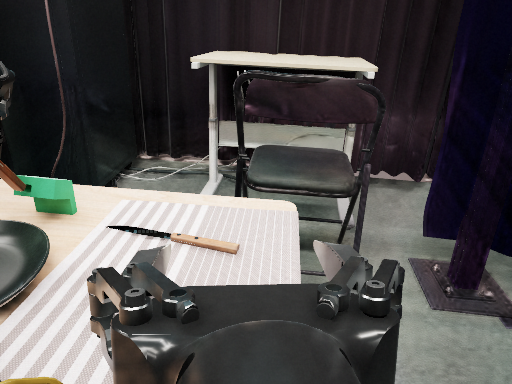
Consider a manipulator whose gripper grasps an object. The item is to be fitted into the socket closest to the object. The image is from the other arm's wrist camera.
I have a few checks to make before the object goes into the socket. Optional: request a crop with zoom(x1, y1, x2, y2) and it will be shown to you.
zoom(0, 140, 100, 240)
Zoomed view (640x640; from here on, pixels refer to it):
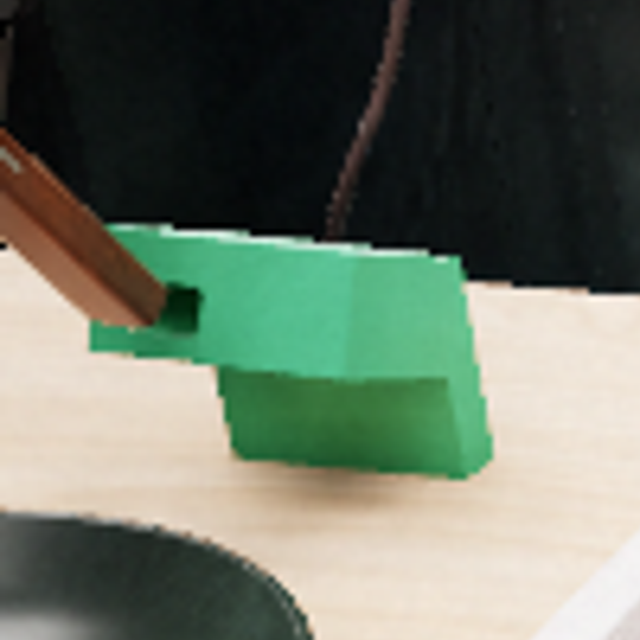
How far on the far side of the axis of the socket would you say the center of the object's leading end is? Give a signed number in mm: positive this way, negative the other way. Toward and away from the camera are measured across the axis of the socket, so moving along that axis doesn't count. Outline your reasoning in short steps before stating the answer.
Leading end at (125, 306), socket at (163, 308)
Gap along the axis ≈ 12.0 mm
Pushed straight in, it lands at (163, 306)
Its miss has a component of 0.2 px farther from the camera
Scale that way ≈ 4.27 px/mm
Offset = 0.2 / 4.27 = 0.0 mm
Answer: 0.0
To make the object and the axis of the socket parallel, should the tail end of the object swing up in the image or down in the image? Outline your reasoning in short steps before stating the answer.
Leading end at (125, 306)
30 mm back along its center line: (56, 239)
If it were straight, that would be at (22, 304)
The difference has a component of 65.8 px up in the image
At about 4.83 px/mm, that's 65.8 / 4.83 = 13.6 mm
Its tail end leans asin(13.6 / 30) = 27° that way, so its leading end points down in the image
Answer: down
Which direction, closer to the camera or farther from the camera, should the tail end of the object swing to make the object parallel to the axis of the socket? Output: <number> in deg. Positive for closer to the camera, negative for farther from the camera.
-9
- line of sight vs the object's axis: 38 deg
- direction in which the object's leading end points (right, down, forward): [-0.09, 0.45, 0.89]
